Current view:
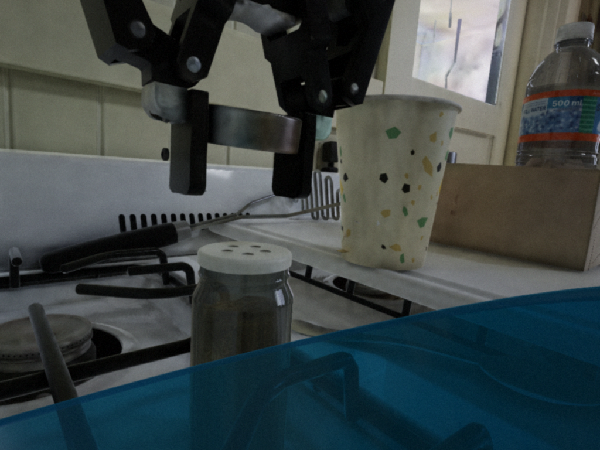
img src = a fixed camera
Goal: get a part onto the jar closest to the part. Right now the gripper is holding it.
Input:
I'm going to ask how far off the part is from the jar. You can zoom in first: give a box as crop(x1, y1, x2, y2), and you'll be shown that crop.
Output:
crop(110, 130, 370, 390)
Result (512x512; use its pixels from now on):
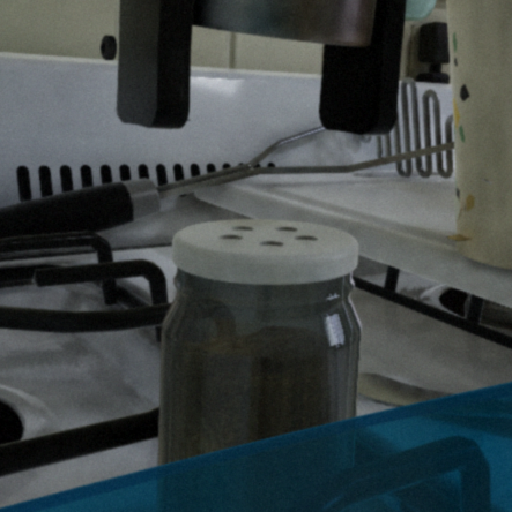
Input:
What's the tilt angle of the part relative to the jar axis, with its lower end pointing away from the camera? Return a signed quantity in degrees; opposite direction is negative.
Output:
+6
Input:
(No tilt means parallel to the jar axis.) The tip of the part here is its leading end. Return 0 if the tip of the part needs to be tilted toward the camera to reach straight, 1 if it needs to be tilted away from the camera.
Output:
0
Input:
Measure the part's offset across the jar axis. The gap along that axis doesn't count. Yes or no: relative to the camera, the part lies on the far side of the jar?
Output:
Yes
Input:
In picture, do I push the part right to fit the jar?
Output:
Yes
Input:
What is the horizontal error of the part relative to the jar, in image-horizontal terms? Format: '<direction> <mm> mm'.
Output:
left 2 mm
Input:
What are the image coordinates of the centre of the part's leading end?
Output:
[267, 32]
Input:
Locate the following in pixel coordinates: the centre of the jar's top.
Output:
[267, 235]
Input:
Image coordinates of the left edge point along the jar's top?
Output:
[173, 231]
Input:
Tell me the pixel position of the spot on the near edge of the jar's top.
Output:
[267, 256]
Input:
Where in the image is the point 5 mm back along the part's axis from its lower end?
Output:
[270, 8]
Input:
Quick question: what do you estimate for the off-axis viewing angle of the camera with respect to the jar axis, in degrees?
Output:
78
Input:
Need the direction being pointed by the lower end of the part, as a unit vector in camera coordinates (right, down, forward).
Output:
[-0.14, 0.97, 0.22]
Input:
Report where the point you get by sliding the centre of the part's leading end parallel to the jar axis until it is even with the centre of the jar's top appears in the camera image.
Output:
[258, 230]
